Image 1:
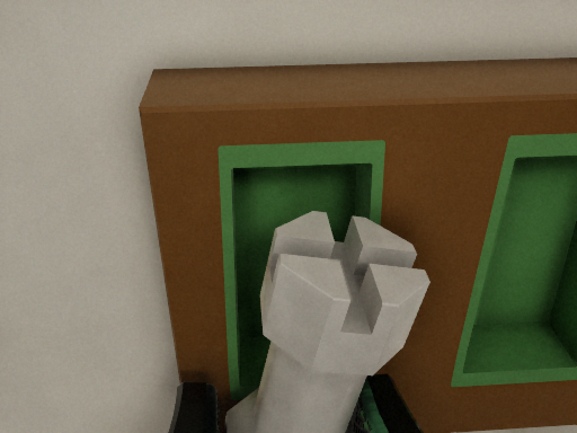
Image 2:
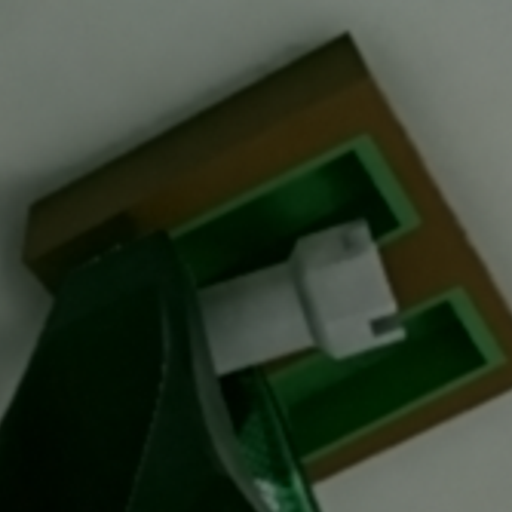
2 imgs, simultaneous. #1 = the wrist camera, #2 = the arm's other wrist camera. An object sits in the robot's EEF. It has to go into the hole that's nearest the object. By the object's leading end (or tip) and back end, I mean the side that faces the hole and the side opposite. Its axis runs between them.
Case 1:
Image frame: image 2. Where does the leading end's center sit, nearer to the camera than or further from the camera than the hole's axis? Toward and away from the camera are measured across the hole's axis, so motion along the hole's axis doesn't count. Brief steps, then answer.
Image 2: leading end at (252, 269), hole at (270, 243)
Image 1: leading end at (305, 322), hole at (301, 287)
Let g be the gap along the axis, d the offset away from image 2's camera, and s the offset to the right in image 2
s ≈ -4.3 mm
In image 2 it looks 3.7 mm out along the axis: 0.66 g + 0.75 d + 0.01 s = 3.7
In image 1 it looks -0.1 mm across the axis (right is positive): 0.9 d + 0.44 s = -0.1
Solving: g = 3.4 mm, d = 2.0 mm
Final answer: Further

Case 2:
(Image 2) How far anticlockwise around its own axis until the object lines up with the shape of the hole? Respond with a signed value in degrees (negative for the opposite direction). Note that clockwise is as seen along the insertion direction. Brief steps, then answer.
Across its leading end, its midline runs from (139, 305) to (367, 232)
Matched to the hole, that would run from (150, 322) to (358, 214)
So it's rolled about 12° clockwise
Final answer: 12

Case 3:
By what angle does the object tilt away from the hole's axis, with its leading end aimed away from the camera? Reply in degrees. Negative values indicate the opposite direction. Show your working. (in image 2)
Leading end at (252, 269)
20 mm back along its center line: (269, 356)
If it were straight, that would be at (268, 354)
The difference has a component of 2.0 px further from the camera
At about 4.48 px/mm, that's 2.0 / 4.48 = 0.4 mm
Its back end leans asin(0.4 / 20) = 1° that way, so its leading end points nearer to the camera
Final answer: -1

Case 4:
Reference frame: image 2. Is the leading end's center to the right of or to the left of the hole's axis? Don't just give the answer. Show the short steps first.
Leading end at (252, 269), hole at (270, 243)
Gap along the axis ≈ 3.4 mm
Pushed straight in, it lands at (250, 256)
Its miss has a component of 22.7 px to the left
Scale that way ≈ 5.25 px/mm
Offset = 22.7 / 5.25 = 4.3 mm
Final answer: Left

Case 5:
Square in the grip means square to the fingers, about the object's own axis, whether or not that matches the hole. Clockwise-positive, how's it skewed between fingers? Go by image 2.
+10°

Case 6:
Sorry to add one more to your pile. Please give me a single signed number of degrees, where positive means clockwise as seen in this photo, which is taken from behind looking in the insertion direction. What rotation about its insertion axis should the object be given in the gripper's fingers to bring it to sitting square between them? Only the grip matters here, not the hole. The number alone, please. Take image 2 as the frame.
-10
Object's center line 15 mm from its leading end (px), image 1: (317, 392)
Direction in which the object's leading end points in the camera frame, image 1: [-0.09, -0.53, 0.84]
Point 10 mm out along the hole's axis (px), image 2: (279, 281)
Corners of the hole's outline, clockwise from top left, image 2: (135, 258), (350, 144), (404, 229), (197, 335)
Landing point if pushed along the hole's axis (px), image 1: (303, 309)
